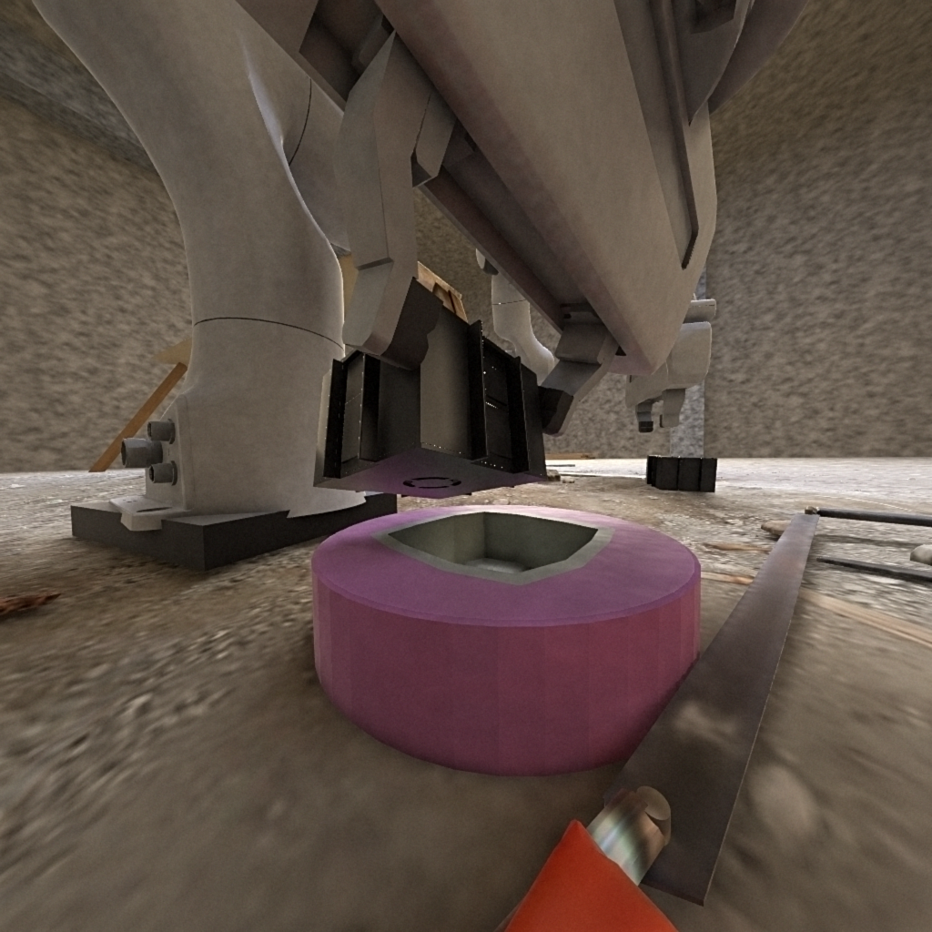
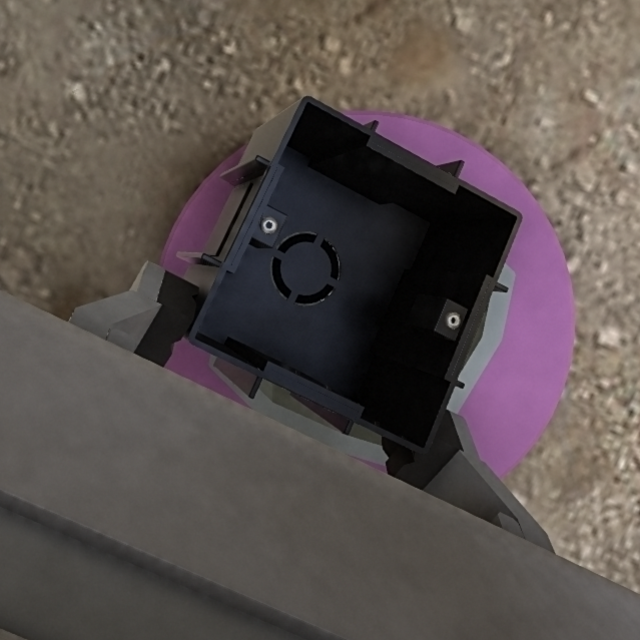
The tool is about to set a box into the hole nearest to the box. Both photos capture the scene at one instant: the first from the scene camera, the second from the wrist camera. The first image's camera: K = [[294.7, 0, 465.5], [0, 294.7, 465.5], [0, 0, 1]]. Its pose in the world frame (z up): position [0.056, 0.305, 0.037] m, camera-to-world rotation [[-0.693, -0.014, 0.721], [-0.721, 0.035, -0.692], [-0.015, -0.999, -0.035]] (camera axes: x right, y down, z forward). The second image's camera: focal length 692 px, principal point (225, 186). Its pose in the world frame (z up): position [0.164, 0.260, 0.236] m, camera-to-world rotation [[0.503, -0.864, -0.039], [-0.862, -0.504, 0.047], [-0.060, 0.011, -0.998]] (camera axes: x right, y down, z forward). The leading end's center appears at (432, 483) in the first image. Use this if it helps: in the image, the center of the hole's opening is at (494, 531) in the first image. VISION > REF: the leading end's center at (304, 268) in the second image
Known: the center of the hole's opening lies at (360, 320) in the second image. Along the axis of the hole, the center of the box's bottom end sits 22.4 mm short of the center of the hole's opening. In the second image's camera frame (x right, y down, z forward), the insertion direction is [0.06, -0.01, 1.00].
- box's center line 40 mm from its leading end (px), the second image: (356, 273)
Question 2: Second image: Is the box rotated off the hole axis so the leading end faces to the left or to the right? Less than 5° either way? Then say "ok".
left
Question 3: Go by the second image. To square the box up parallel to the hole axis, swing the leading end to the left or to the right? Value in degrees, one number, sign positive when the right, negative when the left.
15.2
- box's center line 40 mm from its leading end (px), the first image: (431, 388)
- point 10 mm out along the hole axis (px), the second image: (364, 326)
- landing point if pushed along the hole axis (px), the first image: (433, 541)
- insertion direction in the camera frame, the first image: [0.02, 1.00, 0.03]
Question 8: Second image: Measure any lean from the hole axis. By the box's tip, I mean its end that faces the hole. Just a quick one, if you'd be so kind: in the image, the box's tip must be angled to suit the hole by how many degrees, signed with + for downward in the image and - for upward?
-5.5°
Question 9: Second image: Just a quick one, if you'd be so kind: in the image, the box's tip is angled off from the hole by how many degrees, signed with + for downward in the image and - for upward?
+5.5°
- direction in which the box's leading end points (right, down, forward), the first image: [0.04, 0.97, -0.24]
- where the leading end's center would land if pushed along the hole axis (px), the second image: (301, 259)
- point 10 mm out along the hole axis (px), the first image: (493, 508)
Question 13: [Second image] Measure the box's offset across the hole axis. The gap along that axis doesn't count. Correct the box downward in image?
Yes
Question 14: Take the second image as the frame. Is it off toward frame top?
Yes
